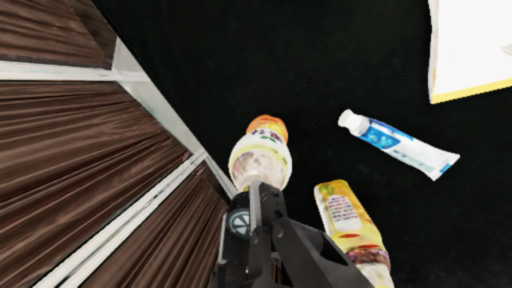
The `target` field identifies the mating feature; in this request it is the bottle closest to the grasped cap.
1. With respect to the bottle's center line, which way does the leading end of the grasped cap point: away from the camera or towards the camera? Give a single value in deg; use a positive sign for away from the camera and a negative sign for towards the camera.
-9

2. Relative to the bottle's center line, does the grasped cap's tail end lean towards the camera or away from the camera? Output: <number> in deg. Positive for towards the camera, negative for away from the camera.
-9

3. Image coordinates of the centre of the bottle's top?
(253, 196)

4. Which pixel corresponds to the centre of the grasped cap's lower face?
(251, 207)

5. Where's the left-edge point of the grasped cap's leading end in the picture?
(230, 202)

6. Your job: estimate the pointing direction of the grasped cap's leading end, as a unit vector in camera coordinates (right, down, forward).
[0.14, -0.45, 0.88]

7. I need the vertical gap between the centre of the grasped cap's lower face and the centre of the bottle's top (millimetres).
11

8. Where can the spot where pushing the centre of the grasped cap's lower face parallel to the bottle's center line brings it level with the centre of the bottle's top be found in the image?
(253, 199)
